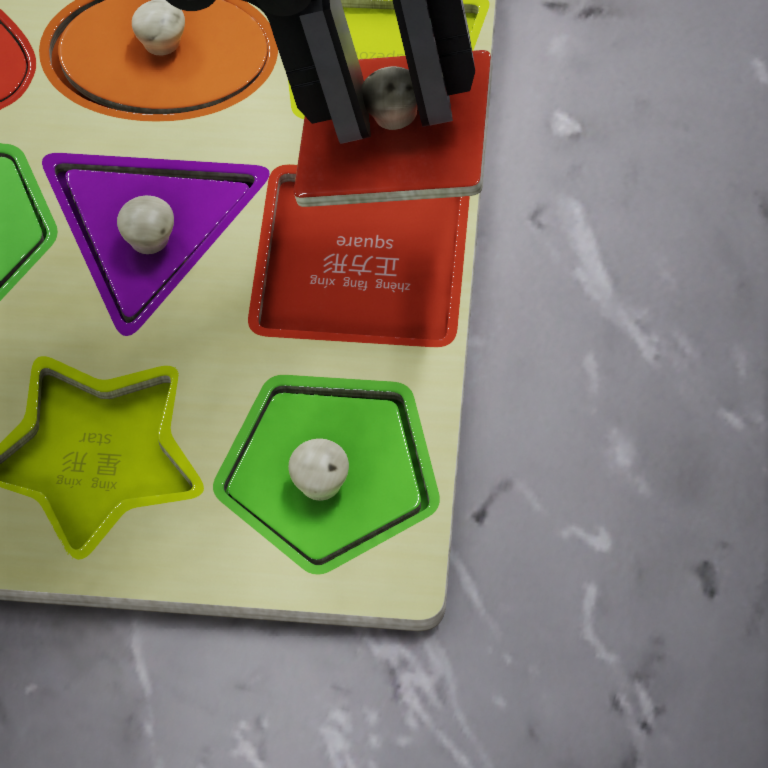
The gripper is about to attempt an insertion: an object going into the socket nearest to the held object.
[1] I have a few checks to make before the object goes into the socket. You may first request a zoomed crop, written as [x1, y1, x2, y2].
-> [230, 0, 650, 420]
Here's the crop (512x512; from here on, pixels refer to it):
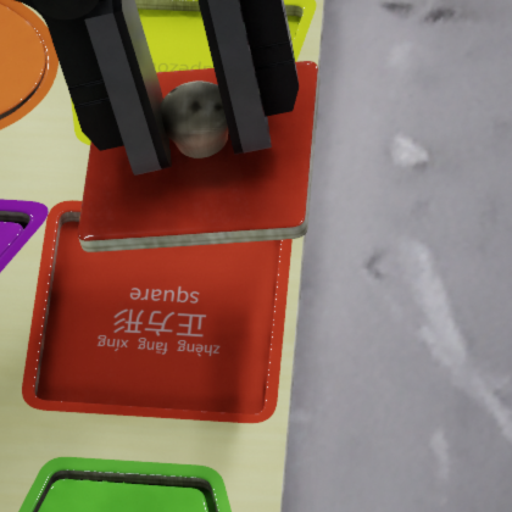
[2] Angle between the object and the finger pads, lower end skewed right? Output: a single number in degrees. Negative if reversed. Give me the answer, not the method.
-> 0
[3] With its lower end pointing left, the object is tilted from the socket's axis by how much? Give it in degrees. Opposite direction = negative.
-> -9
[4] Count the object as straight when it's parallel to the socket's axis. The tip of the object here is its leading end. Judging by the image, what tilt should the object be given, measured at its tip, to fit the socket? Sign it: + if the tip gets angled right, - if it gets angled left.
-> -9°
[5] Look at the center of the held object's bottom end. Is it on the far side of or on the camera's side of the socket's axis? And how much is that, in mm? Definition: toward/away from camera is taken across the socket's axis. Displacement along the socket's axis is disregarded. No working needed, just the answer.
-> far side, 7.7 mm
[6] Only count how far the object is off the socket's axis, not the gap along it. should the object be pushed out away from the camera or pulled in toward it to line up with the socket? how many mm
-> pulled in toward the camera, 7.7 mm
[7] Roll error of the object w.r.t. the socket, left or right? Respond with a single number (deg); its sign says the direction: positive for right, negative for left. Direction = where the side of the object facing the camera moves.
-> +1
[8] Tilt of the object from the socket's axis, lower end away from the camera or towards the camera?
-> towards
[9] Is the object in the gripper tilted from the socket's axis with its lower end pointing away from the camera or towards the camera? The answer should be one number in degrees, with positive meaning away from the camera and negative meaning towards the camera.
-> -8
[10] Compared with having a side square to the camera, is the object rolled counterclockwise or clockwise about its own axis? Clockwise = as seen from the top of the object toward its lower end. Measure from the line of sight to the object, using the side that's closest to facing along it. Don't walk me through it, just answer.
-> clockwise
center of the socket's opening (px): [159, 309]
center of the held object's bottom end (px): [202, 161]
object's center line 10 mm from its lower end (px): [192, 123]
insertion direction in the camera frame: [0.03, 0.50, 0.87]
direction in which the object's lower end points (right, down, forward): [0.19, 0.60, 0.78]
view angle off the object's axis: 45°
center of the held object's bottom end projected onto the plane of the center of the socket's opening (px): [207, 273]
